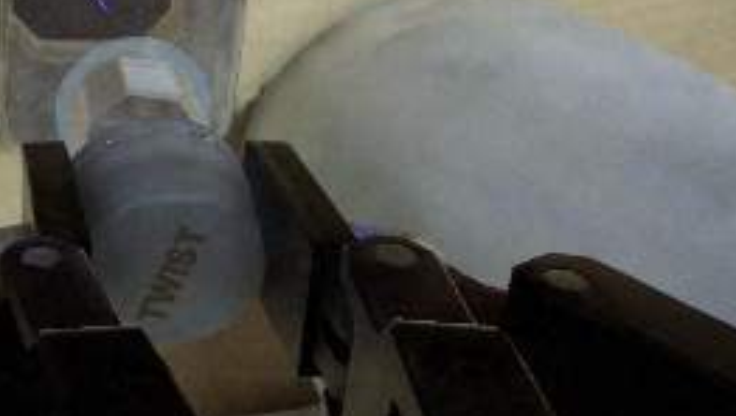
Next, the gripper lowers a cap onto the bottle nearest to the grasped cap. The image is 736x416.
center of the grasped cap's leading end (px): (151,195)
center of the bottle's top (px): (143,151)
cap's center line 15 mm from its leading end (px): (165,249)
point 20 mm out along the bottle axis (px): (156,200)
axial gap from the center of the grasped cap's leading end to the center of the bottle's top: 18.2 mm
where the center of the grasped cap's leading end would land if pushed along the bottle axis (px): (139,151)
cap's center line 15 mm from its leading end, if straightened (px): (162,238)

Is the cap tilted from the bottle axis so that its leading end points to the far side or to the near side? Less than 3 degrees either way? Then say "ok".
near side

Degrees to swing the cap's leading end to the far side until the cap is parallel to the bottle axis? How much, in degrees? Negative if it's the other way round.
8.6

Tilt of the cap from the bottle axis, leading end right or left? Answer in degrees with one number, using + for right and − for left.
0.0
